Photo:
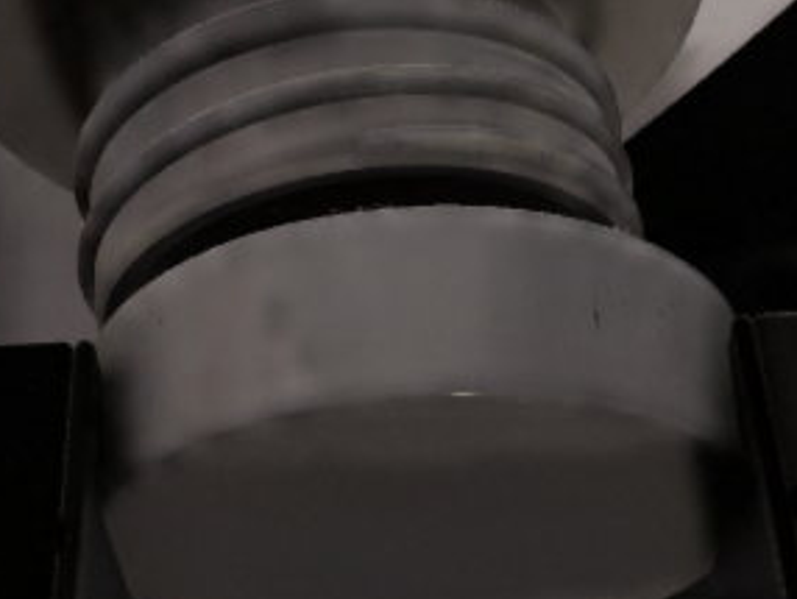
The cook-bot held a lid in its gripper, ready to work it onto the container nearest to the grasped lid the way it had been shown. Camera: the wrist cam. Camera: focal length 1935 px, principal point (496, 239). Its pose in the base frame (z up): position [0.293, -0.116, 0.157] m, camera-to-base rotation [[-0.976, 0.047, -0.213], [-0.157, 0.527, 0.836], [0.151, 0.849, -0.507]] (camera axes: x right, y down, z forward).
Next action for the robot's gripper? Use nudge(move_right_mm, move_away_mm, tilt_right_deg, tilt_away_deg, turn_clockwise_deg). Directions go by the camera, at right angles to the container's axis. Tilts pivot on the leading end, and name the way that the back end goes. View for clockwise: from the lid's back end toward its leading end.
nudge(-2.3, 2.3, 5, 0, 0)
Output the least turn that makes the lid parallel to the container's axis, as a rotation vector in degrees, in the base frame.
[1, -5, 0]
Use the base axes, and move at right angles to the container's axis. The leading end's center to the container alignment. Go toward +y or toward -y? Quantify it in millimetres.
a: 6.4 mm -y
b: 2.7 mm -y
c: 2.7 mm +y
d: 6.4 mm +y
c
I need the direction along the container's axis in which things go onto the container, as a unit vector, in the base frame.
[0.00, 0.00, -1.00]
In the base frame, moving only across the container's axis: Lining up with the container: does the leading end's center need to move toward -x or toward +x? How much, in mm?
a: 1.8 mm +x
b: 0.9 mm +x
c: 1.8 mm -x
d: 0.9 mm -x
a
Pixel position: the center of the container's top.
(372, 311)
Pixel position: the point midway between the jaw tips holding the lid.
(418, 419)
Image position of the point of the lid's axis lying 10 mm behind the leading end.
(426, 524)
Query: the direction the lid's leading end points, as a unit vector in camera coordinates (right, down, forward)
[-0.07, -0.86, 0.51]
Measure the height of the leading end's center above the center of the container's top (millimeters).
6.1
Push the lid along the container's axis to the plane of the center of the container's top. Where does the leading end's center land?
(405, 288)
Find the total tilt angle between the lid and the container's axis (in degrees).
5
